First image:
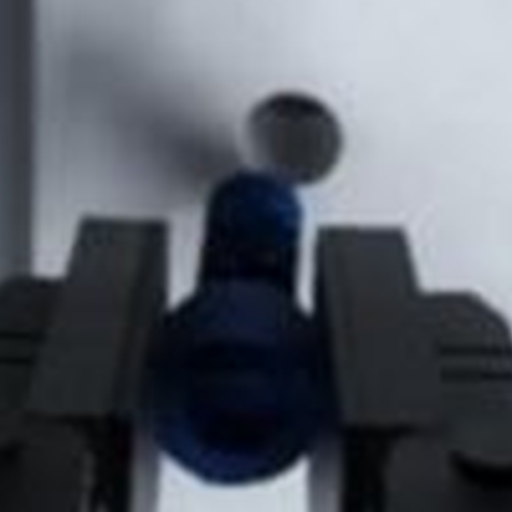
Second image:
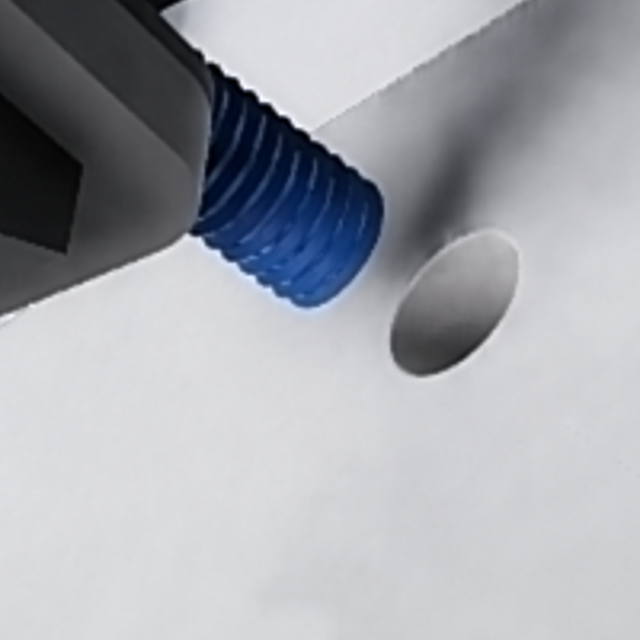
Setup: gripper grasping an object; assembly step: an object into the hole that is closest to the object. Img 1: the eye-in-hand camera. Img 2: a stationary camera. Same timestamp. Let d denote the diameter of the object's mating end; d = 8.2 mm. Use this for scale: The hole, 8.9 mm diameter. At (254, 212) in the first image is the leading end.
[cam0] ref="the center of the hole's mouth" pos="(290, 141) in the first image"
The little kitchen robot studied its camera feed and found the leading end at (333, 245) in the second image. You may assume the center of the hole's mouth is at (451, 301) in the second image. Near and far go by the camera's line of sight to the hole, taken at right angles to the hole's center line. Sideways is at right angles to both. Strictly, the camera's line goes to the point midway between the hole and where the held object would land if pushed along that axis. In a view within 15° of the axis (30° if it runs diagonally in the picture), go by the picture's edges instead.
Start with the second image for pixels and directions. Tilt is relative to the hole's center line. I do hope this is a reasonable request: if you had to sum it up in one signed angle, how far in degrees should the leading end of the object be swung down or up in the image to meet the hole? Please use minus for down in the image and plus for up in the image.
-2°
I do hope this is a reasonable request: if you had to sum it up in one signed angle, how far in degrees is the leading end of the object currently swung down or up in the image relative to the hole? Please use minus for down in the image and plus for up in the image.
+2°
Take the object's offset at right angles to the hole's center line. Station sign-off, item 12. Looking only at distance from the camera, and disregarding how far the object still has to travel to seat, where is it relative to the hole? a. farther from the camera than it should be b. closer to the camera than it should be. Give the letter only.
a
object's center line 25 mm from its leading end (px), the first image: (236, 388)
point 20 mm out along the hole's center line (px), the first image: (278, 260)
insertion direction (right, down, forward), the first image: [0.05, -0.32, 0.95]
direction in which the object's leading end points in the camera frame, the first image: [0.04, -0.34, 0.94]
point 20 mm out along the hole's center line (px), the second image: (184, 89)
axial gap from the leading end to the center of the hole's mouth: 5.3 mm
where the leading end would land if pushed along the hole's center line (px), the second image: (397, 295)
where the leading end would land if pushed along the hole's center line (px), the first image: (258, 182)
